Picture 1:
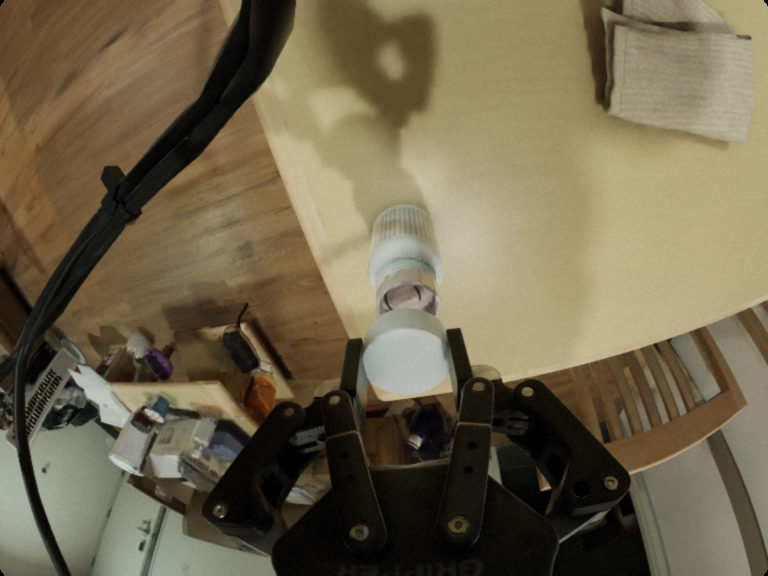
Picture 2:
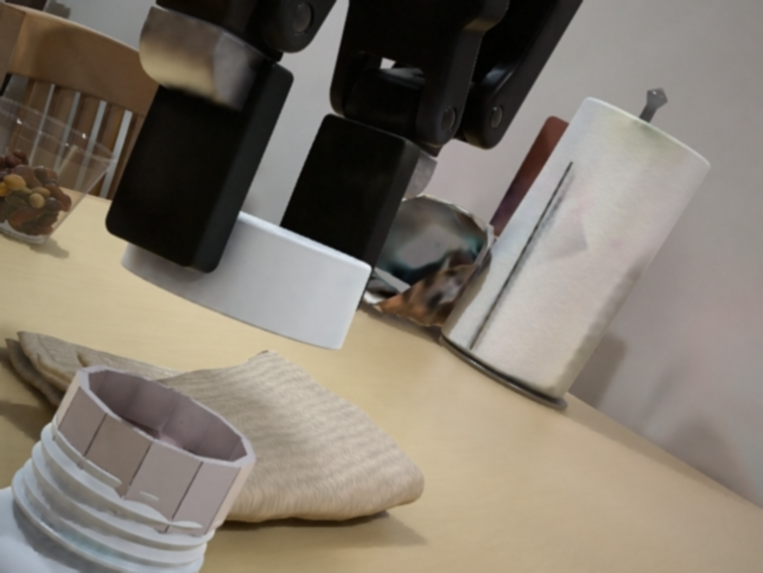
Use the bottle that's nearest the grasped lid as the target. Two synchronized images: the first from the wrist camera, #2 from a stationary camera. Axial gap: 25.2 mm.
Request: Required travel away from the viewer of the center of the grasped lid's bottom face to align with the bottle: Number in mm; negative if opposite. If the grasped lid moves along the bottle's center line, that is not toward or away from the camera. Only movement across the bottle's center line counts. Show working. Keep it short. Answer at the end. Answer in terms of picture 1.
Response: Picture 1: leading end at [406, 343], bottle at [408, 307]
Picture 2: leading end at [231, 306], bottle at [168, 413]
Let g be the gap along the axis, d the offset away from picture 1's camera, and s the offset to the right in picture 1
s ≈ -2.0 mm
In picture 1 it looks 18.6 mm out along the axis: 0.65 g + 0.76 d + 0.01 s = 18.6
In picture 2 it looks 23.2 mm out along the axis: 0.96 g - 0.18 d + 0.22 s = 23.2
Solving: g = 25.2 mm, d = 3.0 mm
=> -3.0

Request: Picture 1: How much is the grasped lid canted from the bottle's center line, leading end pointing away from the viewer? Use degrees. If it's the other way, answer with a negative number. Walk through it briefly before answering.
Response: Leading end at [406, 343]
10 mm back along its center line: [406, 355]
If it were straight, that would be at [406, 357]
The difference has a component of 1.8 px toward the viewer
At about 1.31 px/mm, that's 1.8 / 1.31 = 1.4 mm
Its tail end leans asin(1.4 / 10) = 8° that way, so its leading end points away from the viewer
=> 8
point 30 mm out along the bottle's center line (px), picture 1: [410, 345]
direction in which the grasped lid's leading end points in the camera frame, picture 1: [0.03, -0.48, 0.88]
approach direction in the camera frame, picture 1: [0.03, -0.60, 0.80]
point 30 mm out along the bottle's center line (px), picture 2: [239, 278]
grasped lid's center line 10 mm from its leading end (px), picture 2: [251, 256]
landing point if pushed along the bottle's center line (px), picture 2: [171, 421]
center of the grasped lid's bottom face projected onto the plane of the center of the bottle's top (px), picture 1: [405, 311]

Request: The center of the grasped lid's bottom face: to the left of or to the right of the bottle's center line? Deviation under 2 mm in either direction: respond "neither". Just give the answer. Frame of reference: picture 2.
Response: neither
